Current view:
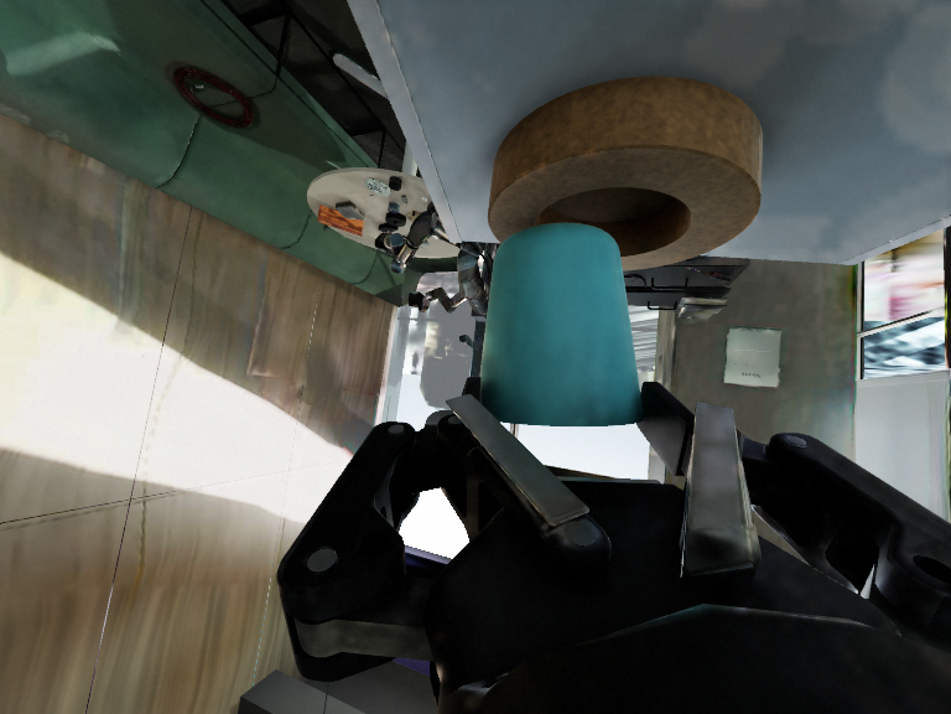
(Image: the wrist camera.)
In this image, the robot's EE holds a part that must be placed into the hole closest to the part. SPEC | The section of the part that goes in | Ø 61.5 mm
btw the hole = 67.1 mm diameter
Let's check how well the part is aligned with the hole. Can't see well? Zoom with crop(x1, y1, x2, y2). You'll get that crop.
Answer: crop(440, 70, 870, 500)
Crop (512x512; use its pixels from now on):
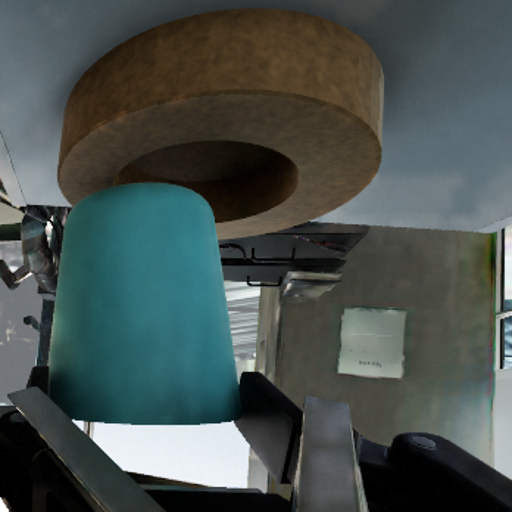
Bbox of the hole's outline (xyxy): [113, 140, 299, 224]

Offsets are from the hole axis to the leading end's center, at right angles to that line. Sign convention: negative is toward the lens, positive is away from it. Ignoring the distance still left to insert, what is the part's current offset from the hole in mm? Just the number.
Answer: 3

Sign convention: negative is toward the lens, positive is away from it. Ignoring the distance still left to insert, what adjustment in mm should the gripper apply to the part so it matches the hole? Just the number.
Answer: -3
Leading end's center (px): (136, 203)

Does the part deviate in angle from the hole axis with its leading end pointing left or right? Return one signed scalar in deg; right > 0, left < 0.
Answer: -5
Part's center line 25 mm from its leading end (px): (136, 264)
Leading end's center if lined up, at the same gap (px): (198, 200)

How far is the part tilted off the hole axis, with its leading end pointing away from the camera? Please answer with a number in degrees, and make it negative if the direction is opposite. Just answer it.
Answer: -5

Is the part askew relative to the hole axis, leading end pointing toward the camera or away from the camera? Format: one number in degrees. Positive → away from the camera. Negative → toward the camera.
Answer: -5
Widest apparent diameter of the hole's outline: 187 px
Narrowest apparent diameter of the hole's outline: 83 px
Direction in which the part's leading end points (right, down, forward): [0.00, -1.00, 0.05]
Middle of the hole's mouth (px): (199, 190)

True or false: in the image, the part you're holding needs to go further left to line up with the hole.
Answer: False

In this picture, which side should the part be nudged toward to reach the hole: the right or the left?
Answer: It should be nudged toward the right.
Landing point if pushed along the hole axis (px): (137, 194)
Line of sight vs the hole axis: 64°
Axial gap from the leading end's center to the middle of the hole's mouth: 4 mm
